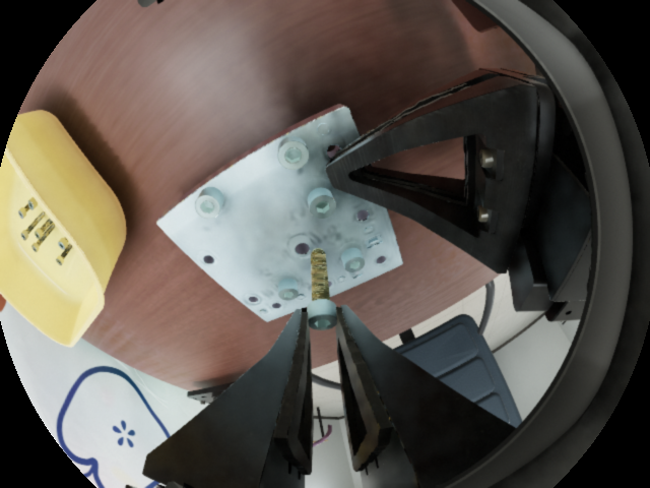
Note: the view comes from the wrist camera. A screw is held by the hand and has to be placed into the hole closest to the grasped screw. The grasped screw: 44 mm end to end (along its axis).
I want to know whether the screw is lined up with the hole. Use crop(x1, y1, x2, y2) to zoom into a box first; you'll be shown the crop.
crop(270, 200, 380, 310)
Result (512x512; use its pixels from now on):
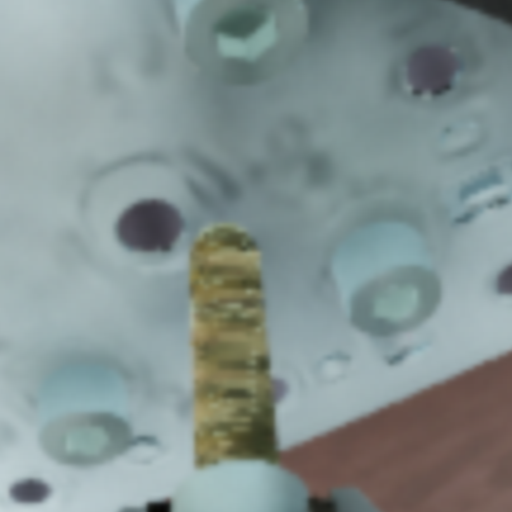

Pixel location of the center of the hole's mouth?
(151, 227)

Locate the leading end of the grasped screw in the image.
(224, 242)

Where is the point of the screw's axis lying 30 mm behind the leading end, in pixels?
(238, 451)

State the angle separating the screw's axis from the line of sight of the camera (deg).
41°

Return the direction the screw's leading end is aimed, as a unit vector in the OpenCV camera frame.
[-0.06, -0.63, 0.78]

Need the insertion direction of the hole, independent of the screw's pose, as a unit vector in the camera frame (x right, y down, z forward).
[-0.17, -0.62, 0.76]

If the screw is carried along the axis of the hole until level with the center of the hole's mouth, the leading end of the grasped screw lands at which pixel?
(215, 200)

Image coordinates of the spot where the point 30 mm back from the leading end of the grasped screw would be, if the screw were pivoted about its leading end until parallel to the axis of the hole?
(273, 450)

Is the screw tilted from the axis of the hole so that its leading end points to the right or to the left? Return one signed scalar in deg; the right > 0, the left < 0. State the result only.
6

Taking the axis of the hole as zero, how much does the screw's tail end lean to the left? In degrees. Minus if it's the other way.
6

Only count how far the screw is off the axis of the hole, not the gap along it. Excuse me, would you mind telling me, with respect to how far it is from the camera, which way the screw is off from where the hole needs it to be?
Too near the camera

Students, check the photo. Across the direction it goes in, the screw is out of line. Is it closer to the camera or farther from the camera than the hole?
Closer

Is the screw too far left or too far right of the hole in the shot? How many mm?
Right, 8.1 mm

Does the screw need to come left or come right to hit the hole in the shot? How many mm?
Left, 8.1 mm

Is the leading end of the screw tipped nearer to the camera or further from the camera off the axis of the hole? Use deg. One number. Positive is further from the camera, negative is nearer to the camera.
1

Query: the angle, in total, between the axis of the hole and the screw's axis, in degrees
6°
